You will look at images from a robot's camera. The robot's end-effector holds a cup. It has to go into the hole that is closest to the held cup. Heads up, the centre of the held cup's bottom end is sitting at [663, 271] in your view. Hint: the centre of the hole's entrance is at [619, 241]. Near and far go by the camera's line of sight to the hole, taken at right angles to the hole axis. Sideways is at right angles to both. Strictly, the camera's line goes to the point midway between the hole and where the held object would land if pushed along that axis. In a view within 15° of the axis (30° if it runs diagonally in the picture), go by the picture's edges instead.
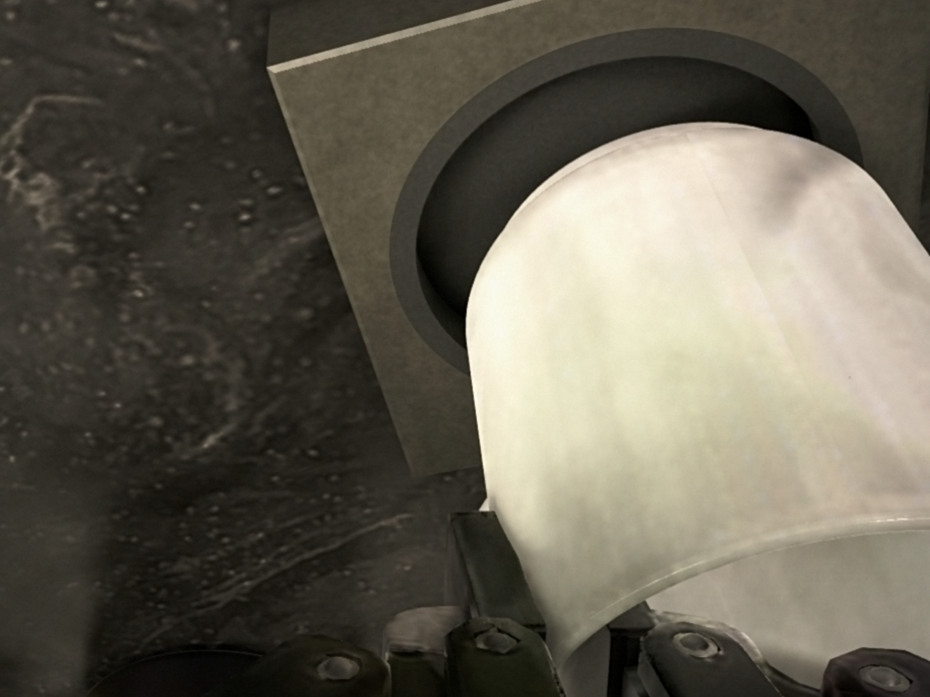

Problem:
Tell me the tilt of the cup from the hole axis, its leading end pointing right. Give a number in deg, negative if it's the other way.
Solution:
0
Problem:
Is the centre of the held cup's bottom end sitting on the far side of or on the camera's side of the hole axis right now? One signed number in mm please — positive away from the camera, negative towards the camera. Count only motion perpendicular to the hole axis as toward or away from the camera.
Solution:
8.0
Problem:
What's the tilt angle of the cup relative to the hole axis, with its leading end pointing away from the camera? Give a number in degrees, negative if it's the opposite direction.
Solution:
0
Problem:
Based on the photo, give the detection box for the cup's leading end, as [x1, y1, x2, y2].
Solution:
[485, 118, 849, 395]
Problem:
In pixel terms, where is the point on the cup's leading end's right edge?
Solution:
[849, 209]
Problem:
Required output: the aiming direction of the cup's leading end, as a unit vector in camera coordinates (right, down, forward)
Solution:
[0.02, -0.67, 0.74]
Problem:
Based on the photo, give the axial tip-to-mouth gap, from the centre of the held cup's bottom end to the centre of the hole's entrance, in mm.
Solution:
3.0 mm
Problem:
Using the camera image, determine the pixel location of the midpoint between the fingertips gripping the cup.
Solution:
[515, 572]
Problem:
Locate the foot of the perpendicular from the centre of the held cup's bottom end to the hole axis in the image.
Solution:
[623, 251]
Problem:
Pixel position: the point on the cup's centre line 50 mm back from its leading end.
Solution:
[739, 474]
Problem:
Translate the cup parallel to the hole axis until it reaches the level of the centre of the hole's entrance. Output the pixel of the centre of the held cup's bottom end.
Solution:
[659, 261]
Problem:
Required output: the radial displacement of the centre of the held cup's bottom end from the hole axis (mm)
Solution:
9.7 mm
